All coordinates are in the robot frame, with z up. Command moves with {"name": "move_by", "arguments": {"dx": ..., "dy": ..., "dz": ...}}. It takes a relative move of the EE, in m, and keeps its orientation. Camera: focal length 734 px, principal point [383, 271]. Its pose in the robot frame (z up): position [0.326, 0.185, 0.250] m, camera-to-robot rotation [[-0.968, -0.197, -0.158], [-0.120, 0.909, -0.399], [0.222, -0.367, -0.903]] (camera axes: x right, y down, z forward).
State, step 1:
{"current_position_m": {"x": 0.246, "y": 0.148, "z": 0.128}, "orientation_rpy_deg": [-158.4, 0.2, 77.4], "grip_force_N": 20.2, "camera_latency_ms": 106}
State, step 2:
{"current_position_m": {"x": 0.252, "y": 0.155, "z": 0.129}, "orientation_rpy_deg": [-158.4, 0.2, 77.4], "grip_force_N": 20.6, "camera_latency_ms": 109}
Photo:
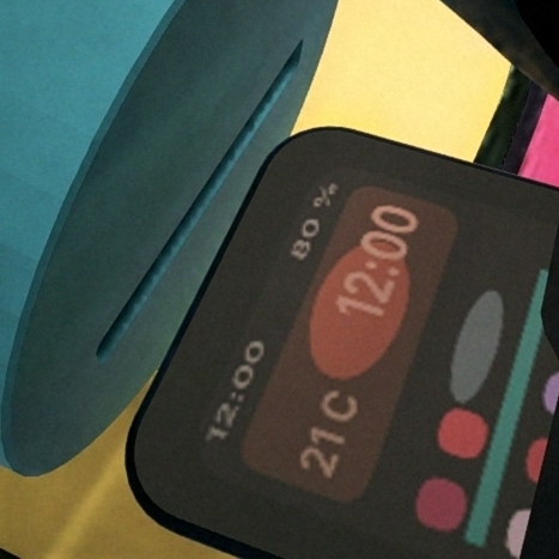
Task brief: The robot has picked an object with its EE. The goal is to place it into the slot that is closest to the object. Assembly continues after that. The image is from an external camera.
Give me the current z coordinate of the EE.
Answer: 0.129
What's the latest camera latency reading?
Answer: 109 ms
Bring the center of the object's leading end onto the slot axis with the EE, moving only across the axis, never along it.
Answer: {"name": "move_by", "arguments": {"dx": -0.007, "dy": -0.023, "dz": -0.010}}
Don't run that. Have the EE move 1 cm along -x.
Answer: {"name": "move_by", "arguments": {"dx": -0.010, "dy": 0.000, "dz": 0.000}}
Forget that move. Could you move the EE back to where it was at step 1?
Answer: {"name": "move_by", "arguments": {"dx": -0.006, "dy": -0.007, "dz": -0.001}}
